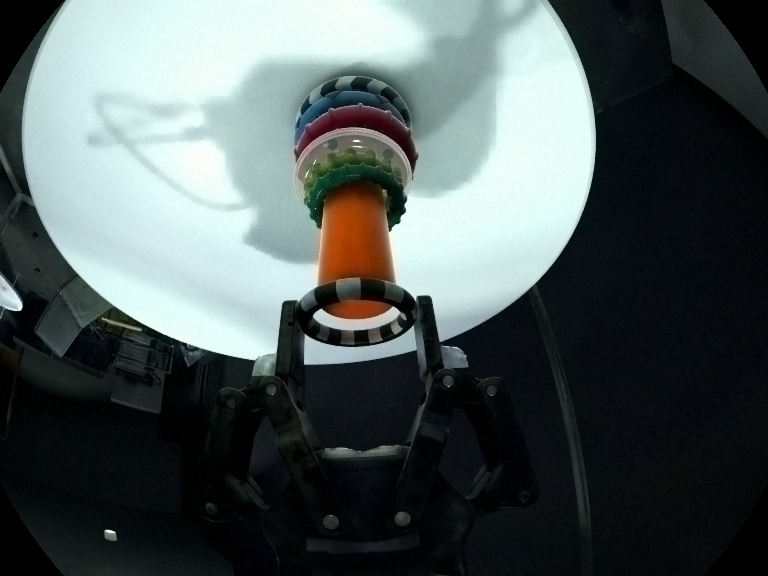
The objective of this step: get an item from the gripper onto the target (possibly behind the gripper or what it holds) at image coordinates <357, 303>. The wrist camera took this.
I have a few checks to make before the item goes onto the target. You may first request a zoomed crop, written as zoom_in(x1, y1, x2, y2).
zoom_in(240, 210, 440, 410)
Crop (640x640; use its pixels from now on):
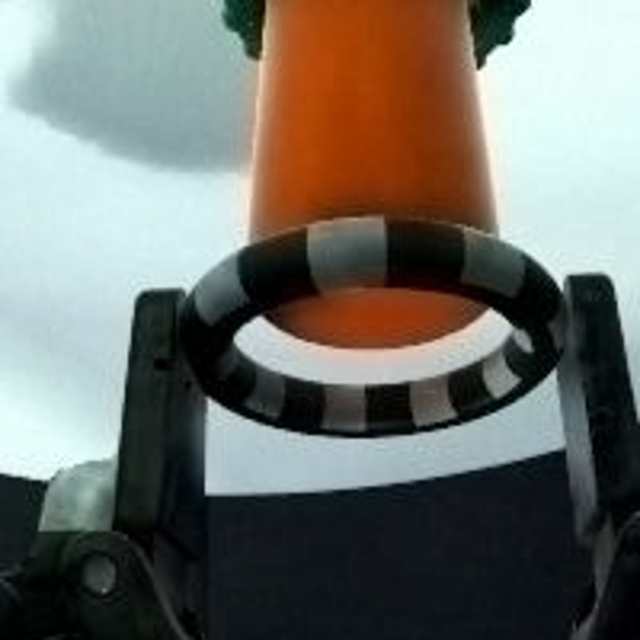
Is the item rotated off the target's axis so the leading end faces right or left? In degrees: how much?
0°
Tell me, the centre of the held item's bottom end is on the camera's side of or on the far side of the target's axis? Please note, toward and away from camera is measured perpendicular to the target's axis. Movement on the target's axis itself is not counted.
far side
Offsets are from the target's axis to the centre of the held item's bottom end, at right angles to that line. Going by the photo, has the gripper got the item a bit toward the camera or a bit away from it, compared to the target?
A bit away from the camera, 2.9 mm.
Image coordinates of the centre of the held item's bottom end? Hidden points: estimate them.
(372, 316)
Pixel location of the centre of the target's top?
(375, 300)
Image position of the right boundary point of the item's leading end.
(554, 307)
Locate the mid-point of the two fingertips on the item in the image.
(371, 283)
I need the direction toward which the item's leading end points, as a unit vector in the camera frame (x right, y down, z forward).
[-0.09, -0.84, 0.54]
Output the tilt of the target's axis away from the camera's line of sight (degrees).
60
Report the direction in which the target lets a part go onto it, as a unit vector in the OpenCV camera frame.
[-0.08, -0.84, 0.54]
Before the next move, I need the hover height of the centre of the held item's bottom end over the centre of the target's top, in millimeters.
1.2
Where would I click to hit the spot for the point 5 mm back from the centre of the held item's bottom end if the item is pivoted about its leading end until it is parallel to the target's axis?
(373, 345)
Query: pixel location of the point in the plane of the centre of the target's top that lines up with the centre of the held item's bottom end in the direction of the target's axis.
(371, 309)
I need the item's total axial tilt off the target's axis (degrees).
1
